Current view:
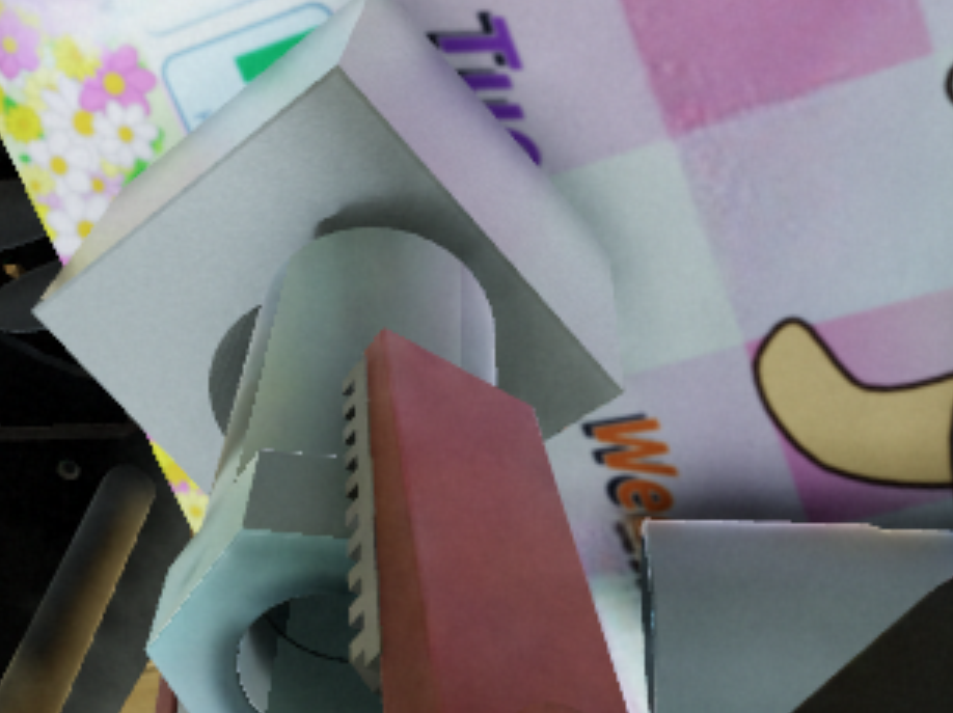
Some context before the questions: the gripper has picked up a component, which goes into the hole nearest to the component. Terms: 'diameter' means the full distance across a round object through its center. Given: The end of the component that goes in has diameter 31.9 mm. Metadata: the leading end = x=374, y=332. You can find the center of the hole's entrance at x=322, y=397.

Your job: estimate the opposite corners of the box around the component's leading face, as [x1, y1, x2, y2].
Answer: [258, 227, 493, 431]

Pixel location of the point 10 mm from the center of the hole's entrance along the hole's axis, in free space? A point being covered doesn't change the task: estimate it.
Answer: x=312, y=432

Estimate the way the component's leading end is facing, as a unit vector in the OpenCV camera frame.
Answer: [0.15, -0.41, 0.90]

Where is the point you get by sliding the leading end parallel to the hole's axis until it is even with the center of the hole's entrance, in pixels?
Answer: x=383, y=296

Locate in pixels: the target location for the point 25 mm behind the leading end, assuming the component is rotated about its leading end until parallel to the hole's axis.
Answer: x=352, y=429

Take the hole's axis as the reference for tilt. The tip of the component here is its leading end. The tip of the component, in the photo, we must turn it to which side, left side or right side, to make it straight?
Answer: right

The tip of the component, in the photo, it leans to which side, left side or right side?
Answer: left

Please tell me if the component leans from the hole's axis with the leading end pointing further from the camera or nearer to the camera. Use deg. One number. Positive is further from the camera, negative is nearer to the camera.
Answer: -2

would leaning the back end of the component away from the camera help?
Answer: no

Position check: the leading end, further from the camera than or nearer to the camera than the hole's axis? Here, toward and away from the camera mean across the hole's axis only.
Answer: nearer

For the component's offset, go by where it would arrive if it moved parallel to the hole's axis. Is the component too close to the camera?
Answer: Yes.
